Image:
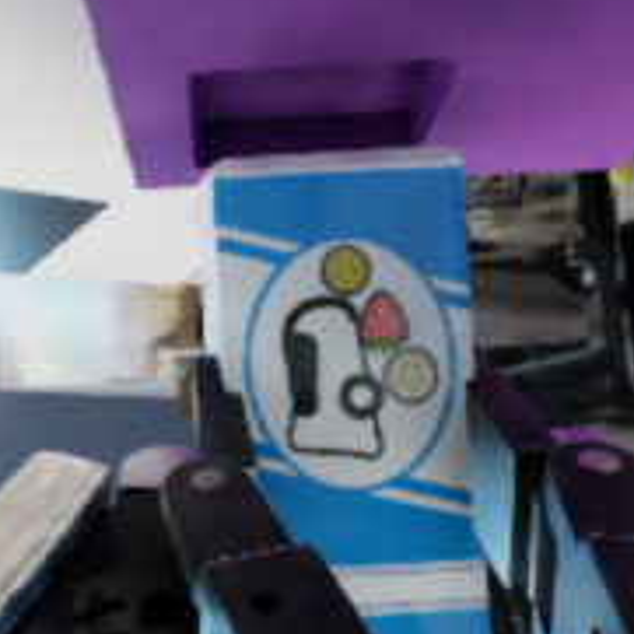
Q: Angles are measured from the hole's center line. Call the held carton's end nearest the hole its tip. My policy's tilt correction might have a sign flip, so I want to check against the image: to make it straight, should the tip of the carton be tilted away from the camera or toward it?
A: The tip should be tilted away from the camera.
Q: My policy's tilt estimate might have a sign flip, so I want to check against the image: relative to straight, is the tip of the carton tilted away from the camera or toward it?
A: The tip is tilted toward the camera.
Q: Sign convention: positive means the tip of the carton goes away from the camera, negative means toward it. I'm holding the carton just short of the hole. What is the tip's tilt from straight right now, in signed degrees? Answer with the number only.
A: -15
